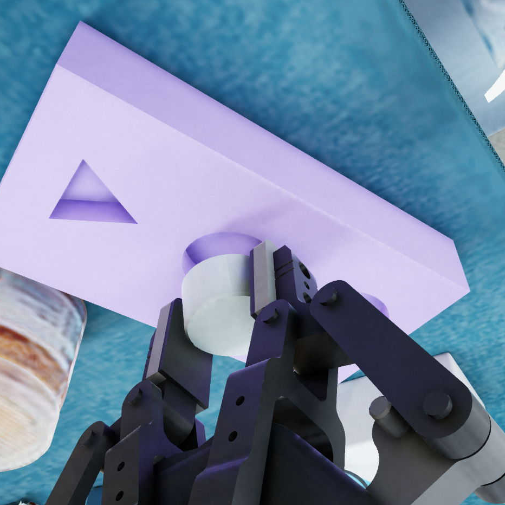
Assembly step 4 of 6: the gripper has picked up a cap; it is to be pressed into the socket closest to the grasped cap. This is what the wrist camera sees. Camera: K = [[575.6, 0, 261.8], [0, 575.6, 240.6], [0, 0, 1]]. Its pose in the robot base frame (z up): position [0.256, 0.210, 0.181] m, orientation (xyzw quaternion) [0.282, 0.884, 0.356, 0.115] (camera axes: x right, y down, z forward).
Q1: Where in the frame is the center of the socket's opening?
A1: (230, 266)

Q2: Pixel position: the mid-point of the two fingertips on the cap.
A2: (230, 300)

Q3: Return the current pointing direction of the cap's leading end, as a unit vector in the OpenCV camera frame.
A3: [-0.15, -0.68, 0.72]

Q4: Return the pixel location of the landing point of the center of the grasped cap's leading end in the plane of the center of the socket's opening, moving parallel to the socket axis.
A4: (231, 259)

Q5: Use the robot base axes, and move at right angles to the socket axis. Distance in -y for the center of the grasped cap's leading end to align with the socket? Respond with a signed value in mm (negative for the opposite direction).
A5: -3

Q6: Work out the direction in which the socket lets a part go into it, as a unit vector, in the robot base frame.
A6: [0.00, 0.00, -1.00]

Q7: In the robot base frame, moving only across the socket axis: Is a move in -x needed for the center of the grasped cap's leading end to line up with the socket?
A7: No

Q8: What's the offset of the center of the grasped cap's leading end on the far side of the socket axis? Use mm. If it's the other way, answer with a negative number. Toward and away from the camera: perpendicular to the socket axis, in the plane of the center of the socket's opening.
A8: -4

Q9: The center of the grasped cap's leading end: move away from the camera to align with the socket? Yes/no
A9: Yes

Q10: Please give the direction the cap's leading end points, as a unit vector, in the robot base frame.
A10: [0.13, -0.08, -0.99]

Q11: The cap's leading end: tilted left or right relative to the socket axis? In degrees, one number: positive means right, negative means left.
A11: -9

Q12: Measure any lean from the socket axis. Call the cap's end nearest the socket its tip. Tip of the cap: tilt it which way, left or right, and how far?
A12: 9° to the right

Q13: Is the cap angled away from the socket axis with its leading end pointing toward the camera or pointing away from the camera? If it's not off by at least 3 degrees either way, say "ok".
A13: ok
